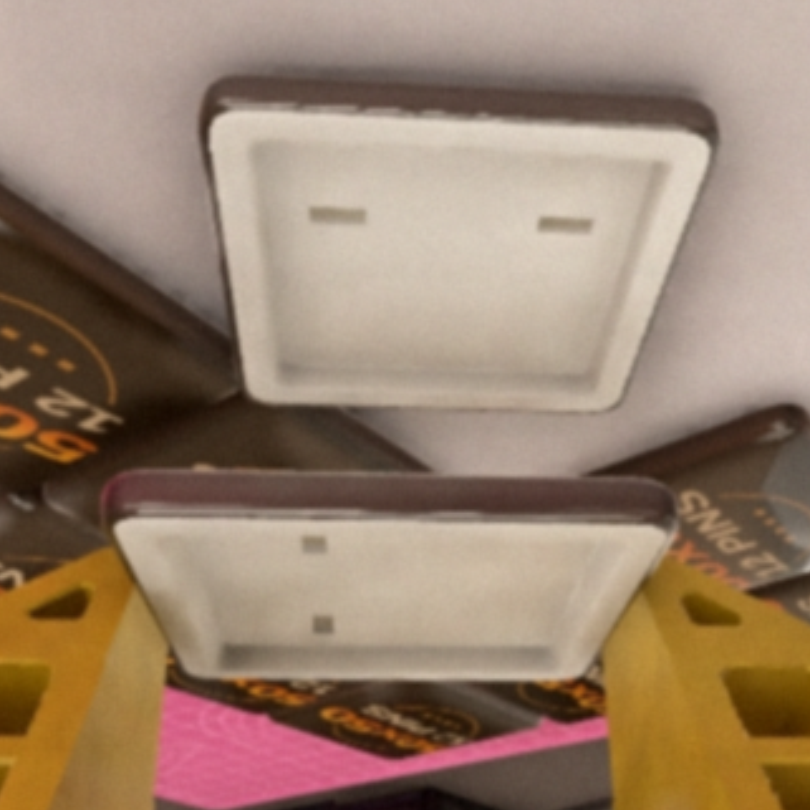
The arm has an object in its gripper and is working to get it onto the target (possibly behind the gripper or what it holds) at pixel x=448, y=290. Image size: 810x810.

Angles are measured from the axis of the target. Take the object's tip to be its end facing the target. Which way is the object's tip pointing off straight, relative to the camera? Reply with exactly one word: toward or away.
toward
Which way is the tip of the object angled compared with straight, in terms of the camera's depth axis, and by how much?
Toward the camera, 4°
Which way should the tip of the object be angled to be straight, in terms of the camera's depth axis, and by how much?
Away from the camera, 4°
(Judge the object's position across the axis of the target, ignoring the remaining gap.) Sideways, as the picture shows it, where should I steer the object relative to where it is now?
Further right
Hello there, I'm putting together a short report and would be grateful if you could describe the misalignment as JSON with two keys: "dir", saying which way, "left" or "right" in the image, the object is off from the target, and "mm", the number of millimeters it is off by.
{"dir": "left", "mm": 6.6}
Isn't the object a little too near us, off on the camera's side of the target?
No
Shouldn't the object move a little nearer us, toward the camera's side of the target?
Yes
